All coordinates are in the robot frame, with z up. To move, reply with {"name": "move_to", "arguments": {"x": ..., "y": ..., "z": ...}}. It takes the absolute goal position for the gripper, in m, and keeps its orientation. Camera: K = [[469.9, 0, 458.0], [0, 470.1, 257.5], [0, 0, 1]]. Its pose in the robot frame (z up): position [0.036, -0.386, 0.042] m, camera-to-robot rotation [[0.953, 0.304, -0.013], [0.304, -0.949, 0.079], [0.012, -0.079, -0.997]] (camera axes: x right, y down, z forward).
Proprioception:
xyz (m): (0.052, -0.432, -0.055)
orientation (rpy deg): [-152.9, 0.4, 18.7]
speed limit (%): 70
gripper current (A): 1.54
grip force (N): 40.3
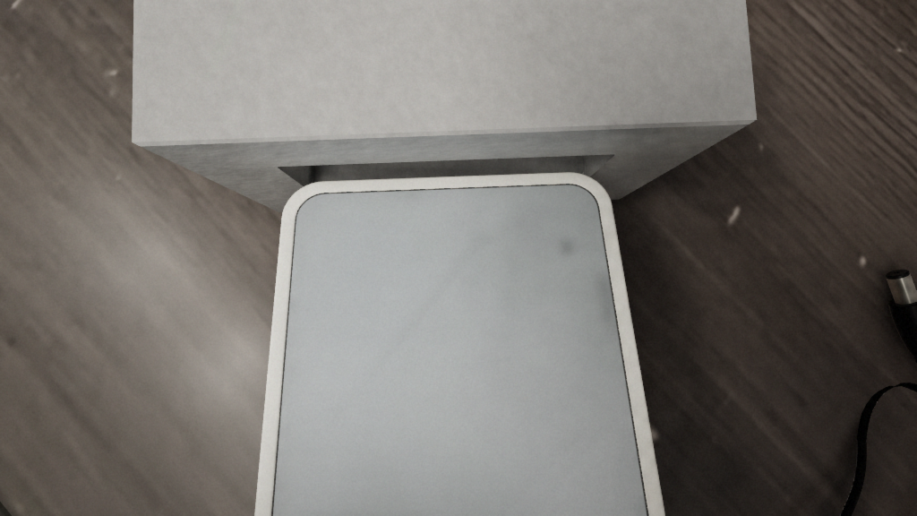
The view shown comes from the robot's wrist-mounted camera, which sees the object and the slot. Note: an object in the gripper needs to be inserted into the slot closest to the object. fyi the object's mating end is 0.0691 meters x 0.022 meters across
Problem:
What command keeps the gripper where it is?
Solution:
{"name": "move_to", "arguments": {"x": 0.052, "y": -0.432, "z": -0.055}}

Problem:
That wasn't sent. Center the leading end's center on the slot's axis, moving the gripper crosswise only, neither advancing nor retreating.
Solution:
{"name": "move_to", "arguments": {"x": 0.052, "y": -0.432, "z": -0.055}}
